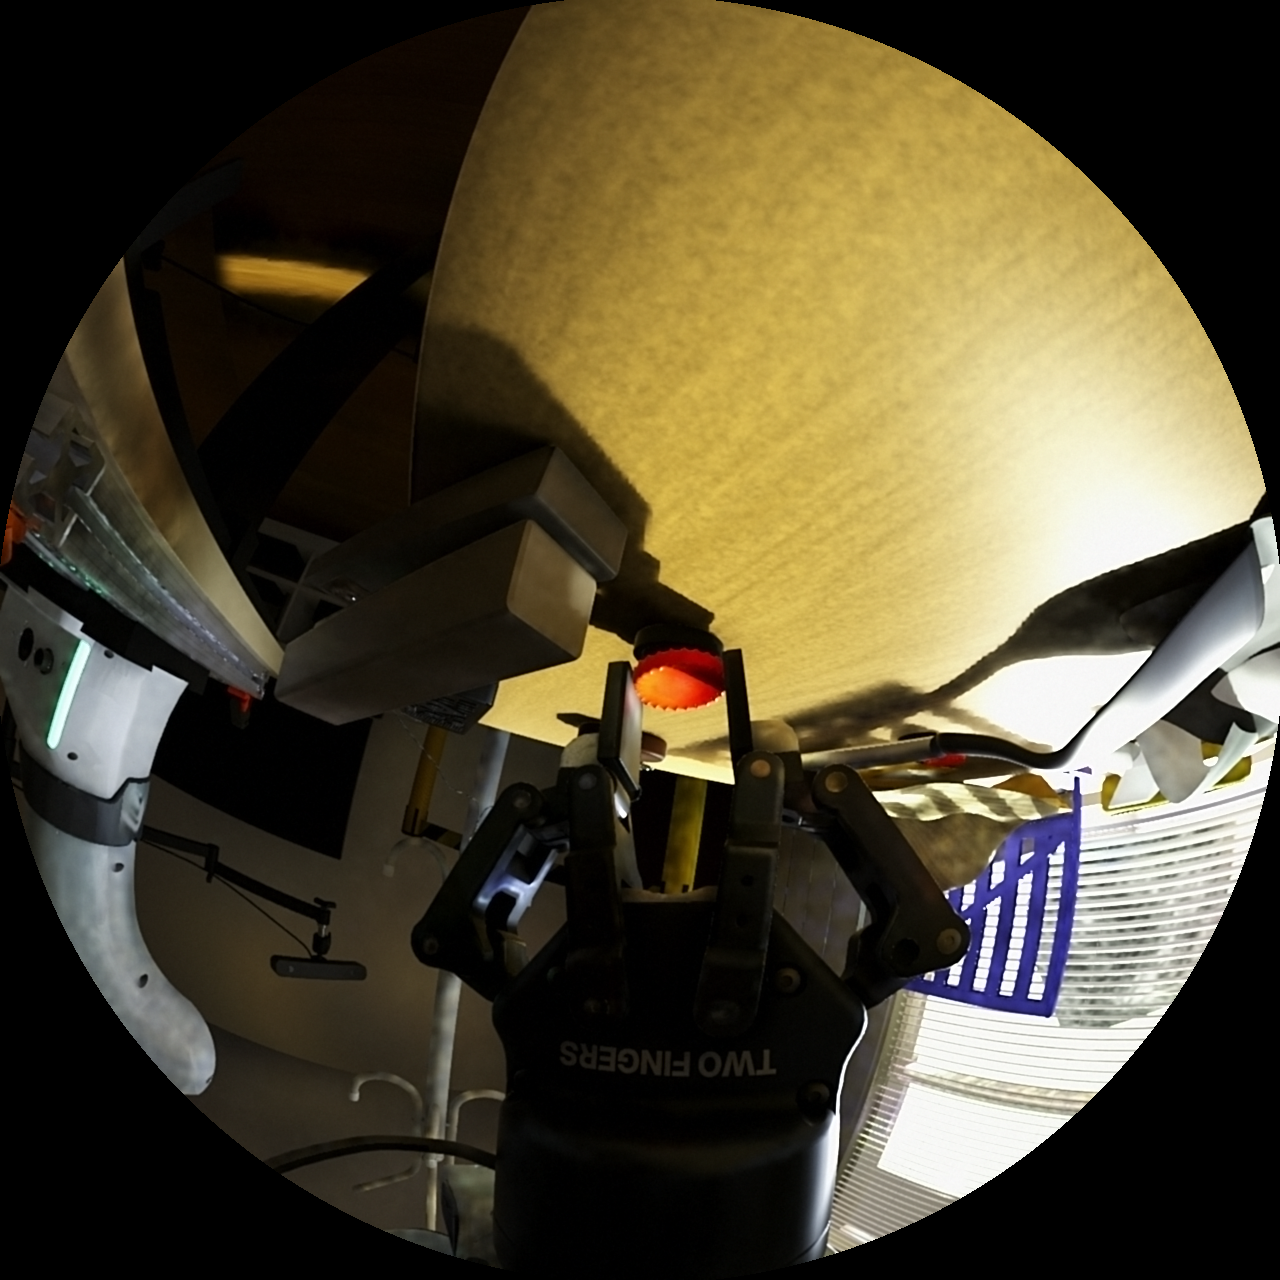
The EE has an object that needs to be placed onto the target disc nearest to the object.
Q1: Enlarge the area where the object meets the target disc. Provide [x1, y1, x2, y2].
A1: [590, 570, 780, 760]
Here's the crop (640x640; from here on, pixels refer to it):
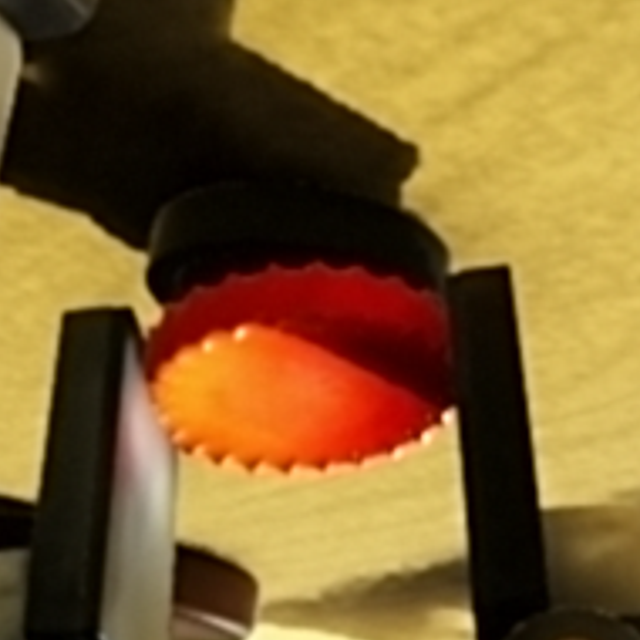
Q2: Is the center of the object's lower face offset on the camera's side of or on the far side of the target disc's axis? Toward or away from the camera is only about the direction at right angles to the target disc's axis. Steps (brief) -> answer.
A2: Leading end at (300, 349), target disc at (295, 305)
Gap along the axis ≈ 6.2 mm
Pushed straight on, it lands at (308, 292)
Its miss has a component of 15.0 px towards the camera
Scale that way ≈ 3.56 px/mm
Offset = 15.0 / 3.56 = 4.2 mm
So: Camera's side
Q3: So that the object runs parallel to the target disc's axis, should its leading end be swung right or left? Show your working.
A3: Leading end at (300, 349)
10 mm back along its center line: (304, 437)
If it were straight, that would be at (287, 443)
The difference has a component of 16.1 px right
At about 10.24 px/mm, that's 16.1 / 10.24 = 1.6 mm
Its back end leans asin(1.6 / 10) = 9° that way, so its leading end points left
So: Right
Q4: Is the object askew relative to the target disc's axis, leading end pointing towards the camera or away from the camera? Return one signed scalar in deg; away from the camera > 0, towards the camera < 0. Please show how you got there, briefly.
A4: If it were straight, the object would be seen about 70° from end-on
It's seen about 59° from end-on
Its back end leans 70 - 59 = 11° towards the camera, so its leading end points away from the camera
So: 11
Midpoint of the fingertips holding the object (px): (298, 344)
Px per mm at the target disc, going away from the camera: 3.5
